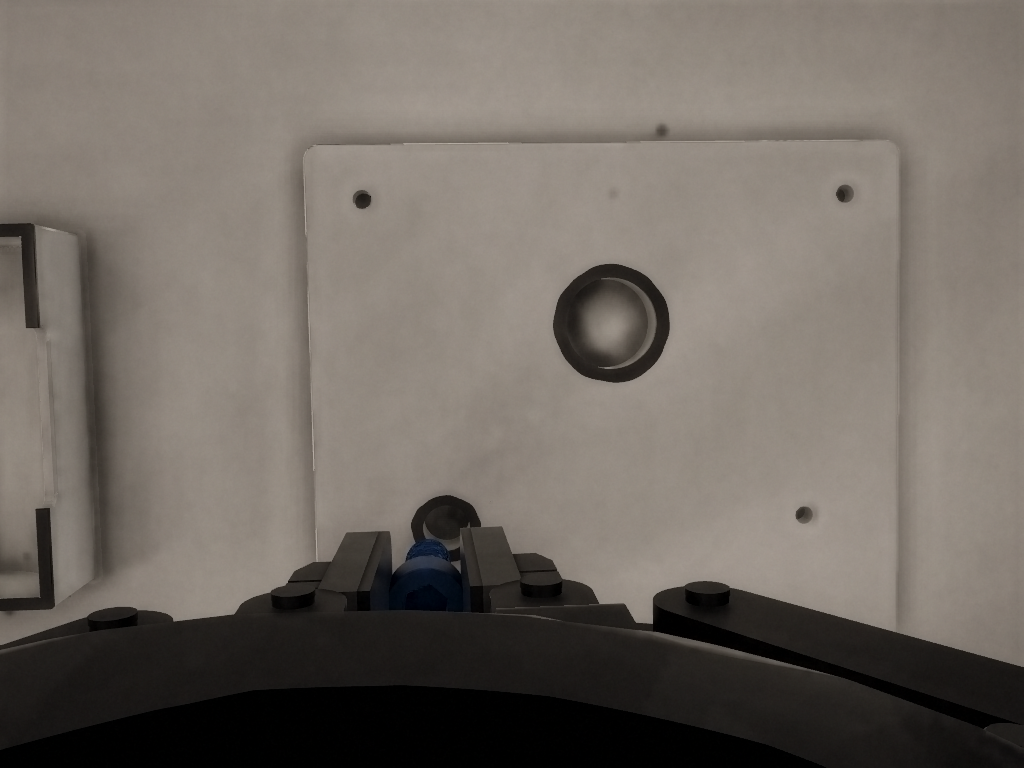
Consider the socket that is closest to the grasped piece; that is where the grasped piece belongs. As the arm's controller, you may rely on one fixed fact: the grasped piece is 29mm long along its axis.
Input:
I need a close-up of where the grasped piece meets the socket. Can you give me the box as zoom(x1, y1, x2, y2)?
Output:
zoom(330, 470, 480, 620)
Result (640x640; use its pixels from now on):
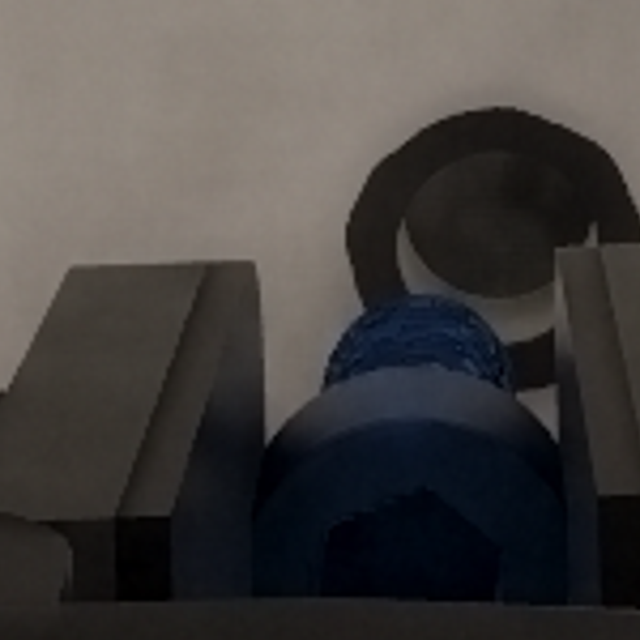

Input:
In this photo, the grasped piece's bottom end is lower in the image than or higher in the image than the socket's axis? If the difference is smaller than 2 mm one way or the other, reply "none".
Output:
Lower

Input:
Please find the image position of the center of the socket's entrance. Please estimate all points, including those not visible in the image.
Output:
(497, 250)

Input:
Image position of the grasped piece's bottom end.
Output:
(419, 387)

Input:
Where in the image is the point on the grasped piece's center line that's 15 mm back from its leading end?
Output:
(416, 486)

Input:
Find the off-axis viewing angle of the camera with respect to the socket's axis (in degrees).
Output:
12.3

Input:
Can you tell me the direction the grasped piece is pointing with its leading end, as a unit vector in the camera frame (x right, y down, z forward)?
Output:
[-0.08, -0.07, 0.99]

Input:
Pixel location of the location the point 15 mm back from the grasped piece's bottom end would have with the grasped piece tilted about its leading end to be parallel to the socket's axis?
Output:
(410, 482)

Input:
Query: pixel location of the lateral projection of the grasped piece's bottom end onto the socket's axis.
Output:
(496, 274)

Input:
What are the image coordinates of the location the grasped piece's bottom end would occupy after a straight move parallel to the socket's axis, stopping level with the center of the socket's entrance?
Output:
(422, 360)
